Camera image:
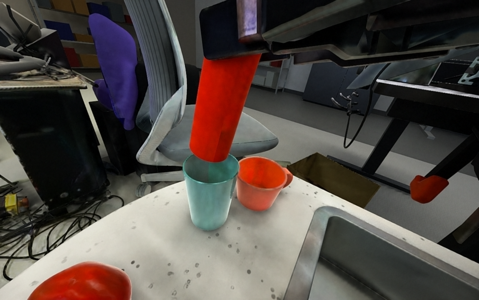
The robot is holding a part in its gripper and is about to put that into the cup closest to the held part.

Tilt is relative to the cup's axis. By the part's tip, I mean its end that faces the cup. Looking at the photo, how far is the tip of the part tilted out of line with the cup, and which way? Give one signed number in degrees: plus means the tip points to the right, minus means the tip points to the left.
-15°

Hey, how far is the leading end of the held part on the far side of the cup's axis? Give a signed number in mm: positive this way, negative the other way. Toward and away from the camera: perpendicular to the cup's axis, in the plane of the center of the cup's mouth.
7.7

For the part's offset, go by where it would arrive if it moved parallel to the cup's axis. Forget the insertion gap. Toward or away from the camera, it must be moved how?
Toward the camera

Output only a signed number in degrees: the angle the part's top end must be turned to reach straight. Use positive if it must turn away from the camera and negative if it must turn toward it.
3

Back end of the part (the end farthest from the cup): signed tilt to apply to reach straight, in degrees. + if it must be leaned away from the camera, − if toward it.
3°

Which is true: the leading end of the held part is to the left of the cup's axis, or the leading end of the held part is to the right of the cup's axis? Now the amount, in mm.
left, 3.1 mm

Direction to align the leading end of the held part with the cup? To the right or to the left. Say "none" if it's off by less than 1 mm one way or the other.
right

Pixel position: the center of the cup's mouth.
(212, 164)

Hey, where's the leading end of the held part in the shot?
(209, 149)

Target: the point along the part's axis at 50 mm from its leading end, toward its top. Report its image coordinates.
(228, 94)

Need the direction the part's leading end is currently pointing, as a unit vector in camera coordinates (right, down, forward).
[-0.37, 0.79, 0.50]

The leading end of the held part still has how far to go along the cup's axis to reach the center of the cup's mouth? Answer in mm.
9.9 mm

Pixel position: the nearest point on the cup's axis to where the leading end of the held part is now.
(212, 155)

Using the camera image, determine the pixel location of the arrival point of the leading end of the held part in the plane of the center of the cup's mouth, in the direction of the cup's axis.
(208, 159)

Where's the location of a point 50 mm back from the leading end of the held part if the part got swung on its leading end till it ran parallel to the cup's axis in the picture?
(210, 89)

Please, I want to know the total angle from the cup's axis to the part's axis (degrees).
15 degrees
